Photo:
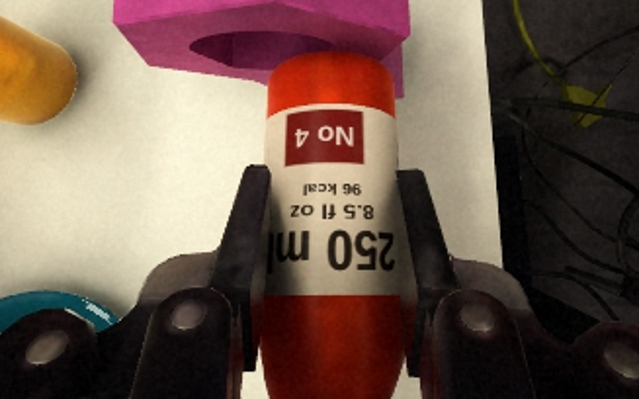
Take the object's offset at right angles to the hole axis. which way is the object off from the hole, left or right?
right

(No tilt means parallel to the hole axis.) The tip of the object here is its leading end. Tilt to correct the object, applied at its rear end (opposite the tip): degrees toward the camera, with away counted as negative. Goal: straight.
-12°

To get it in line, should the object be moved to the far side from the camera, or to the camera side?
To the camera side, 5 mm.
